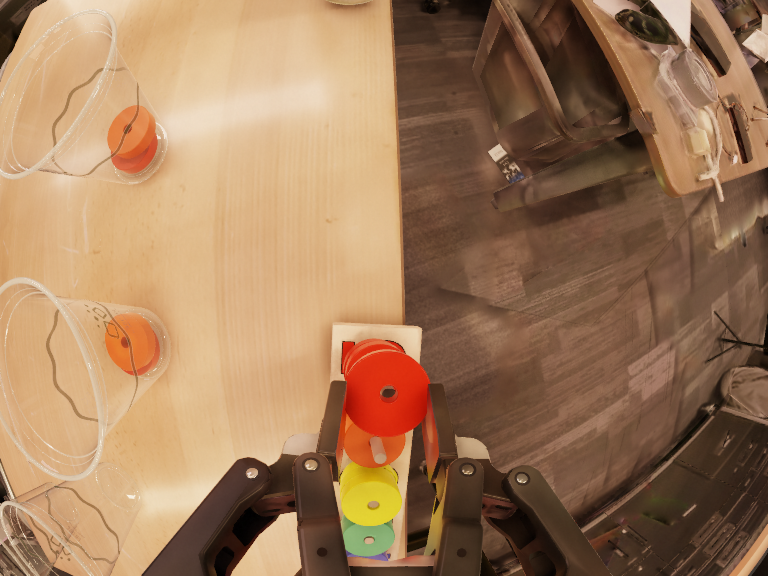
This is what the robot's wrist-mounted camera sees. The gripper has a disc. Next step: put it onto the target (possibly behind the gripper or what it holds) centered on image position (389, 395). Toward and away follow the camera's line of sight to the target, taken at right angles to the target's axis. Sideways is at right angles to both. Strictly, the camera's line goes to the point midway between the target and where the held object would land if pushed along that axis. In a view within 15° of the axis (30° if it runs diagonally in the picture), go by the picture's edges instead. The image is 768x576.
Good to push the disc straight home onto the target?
Not yet. Tilt the disc's rear end 2° to the right and 9° further from the camera, pivoting on its leading end. Move the disc 6 mm further from the camera. Then push it straight on.
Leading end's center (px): (386, 390)
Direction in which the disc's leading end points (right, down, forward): [-0.04, 0.10, 0.99]
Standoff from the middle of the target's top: 8 mm
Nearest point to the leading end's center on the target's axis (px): (391, 401)
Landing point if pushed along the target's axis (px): (383, 384)
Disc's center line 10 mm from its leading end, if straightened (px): (389, 398)
